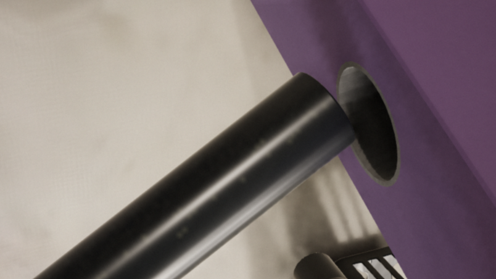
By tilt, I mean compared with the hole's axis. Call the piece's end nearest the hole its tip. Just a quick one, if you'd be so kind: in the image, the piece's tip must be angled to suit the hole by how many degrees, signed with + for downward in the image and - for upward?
+19°

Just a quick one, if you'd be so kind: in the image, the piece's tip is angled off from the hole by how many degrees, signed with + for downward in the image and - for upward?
-19°

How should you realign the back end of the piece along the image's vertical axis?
Tilt it up

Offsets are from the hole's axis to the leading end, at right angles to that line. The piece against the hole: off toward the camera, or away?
away

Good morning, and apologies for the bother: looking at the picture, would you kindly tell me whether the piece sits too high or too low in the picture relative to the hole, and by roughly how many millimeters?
Too high, by 5.8 mm

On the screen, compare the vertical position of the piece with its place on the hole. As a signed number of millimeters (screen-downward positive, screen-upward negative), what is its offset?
-5.8 mm

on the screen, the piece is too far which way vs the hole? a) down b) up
b

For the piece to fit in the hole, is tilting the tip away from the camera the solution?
Yes

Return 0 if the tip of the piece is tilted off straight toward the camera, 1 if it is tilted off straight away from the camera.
0

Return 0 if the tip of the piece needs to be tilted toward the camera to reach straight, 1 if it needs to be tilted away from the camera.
1
